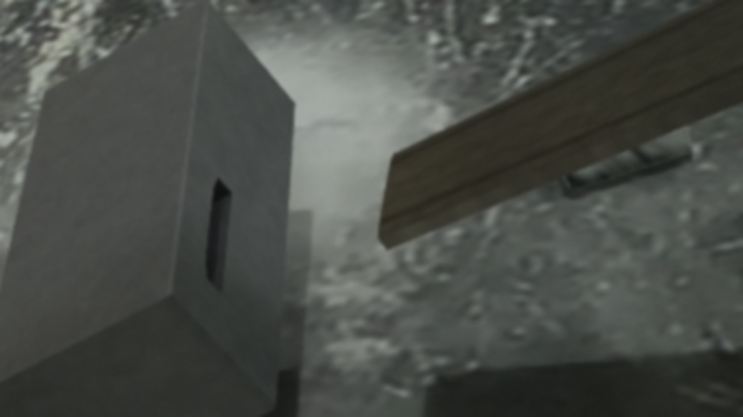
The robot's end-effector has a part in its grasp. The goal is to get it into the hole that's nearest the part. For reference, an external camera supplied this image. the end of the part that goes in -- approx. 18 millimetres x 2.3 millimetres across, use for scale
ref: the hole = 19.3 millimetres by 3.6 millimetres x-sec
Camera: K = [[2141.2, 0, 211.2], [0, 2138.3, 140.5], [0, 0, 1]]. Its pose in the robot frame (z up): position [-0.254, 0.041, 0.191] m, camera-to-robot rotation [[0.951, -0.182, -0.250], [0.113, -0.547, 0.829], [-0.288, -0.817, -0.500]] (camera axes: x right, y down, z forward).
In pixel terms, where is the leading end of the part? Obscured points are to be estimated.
(389, 199)
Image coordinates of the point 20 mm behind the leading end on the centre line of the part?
(539, 130)
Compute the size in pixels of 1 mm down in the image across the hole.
8.3
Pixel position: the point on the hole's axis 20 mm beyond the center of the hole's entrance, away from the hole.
(356, 160)
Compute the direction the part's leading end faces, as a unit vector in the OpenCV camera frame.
[-0.81, 0.40, 0.44]
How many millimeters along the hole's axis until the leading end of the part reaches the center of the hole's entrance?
22 mm
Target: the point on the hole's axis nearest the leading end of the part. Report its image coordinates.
(368, 154)
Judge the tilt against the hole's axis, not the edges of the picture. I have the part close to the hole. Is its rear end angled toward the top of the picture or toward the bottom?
Bottom
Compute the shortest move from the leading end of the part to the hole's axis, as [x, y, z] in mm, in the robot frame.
[-1.5, 3.4, 4.5]
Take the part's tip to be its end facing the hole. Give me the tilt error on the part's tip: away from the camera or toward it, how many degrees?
Away from the camera, 2°
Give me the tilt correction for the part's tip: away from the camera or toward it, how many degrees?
Toward the camera, 2°
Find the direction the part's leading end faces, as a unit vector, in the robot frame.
[-0.95, 0.05, -0.31]
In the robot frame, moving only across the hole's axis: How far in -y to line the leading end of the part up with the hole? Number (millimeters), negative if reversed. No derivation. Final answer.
-3
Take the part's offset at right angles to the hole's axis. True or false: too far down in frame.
True
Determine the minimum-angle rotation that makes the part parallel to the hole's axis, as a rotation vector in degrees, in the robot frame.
[-1, -1, 3]
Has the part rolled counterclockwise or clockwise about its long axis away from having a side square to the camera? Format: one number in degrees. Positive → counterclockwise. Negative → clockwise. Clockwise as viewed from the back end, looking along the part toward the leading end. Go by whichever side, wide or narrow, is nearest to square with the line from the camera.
29
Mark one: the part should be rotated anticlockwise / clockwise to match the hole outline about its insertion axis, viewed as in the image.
anticlockwise
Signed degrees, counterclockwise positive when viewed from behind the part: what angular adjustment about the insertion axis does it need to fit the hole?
+6
